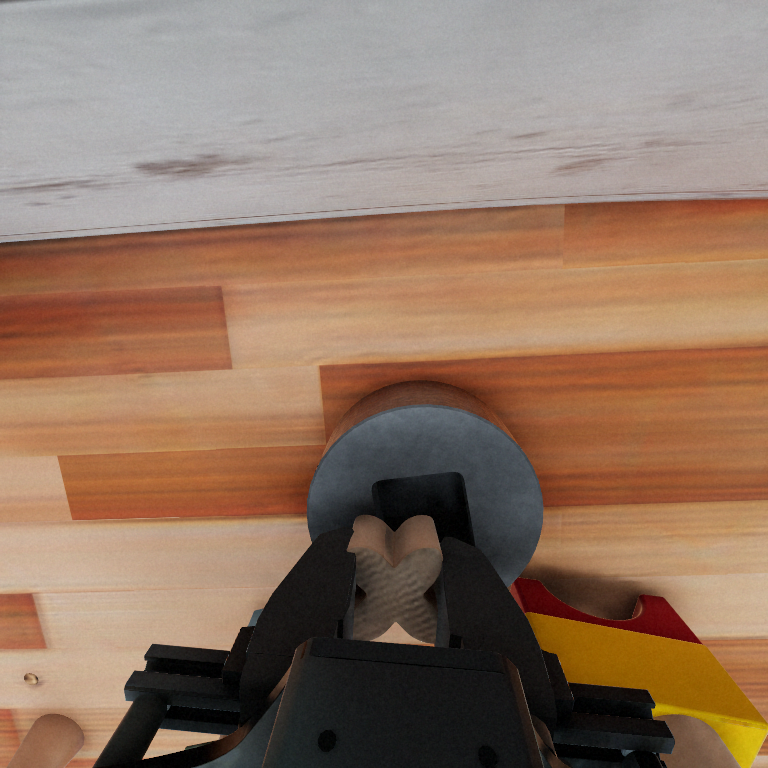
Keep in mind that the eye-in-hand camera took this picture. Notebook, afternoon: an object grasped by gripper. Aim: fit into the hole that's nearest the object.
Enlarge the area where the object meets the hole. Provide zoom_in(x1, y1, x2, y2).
zoom_in(260, 430, 500, 670)
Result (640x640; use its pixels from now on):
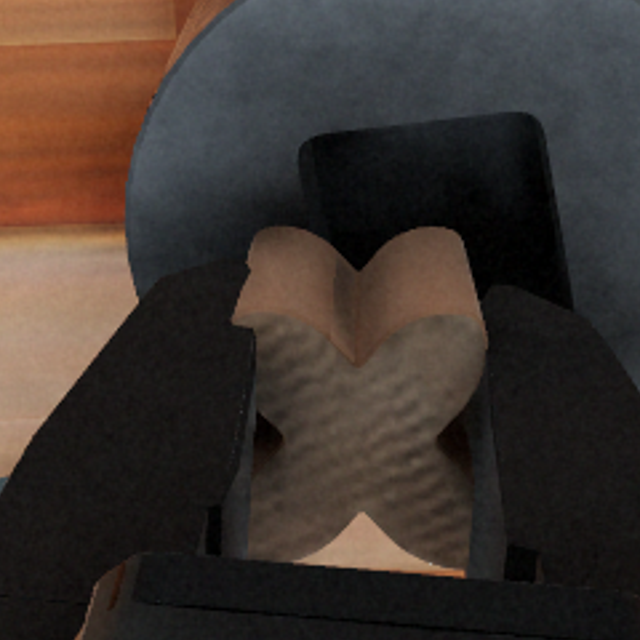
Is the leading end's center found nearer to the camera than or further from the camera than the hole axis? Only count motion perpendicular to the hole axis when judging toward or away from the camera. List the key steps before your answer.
Leading end at (361, 334), hole at (437, 236)
Gap along the axis ≈ 3.2 mm
Pushed straight in, it lands at (362, 318)
Its miss has a component of 79.9 px further from the camera
Scale that way ≈ 7.64 px/mm
Offset = 79.9 / 7.64 = 10.5 mm
=> further
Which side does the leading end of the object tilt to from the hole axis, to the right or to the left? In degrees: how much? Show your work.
Leading end at (361, 334)
20 mm back along its center line: (362, 418)
If it were straight, that would be at (359, 456)
The difference has a component of 3.7 px to the right
At about 10.08 px/mm, that's 3.7 / 10.08 = 0.4 mm
Its back end leans asin(0.4 / 20) = 1° that way, so its leading end points to the left
=> 1 deg left
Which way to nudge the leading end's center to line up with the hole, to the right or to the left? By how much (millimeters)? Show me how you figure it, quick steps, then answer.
Leading end at (361, 334), hole at (437, 236)
Gap along the axis ≈ 3.2 mm
Pushed straight in, it lands at (362, 318)
Its miss has a component of 78.0 px to the left
Scale that way ≈ 8.54 px/mm
Offset = 78.0 / 8.54 = 9.1 mm
=> 9.1 mm right
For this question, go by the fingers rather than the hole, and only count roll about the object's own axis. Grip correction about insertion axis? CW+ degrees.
+6°
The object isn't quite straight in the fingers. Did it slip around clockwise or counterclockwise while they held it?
It slipped around counterclockwise, 6 degrees.
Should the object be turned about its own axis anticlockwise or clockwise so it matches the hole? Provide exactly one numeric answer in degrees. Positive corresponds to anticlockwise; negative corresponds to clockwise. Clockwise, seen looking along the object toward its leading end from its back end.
8
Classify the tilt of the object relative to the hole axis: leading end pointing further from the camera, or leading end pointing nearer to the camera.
further
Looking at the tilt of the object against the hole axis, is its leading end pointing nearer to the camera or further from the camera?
further
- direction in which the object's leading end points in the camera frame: [0.03, -0.03, 1.00]
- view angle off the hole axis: 30 deg
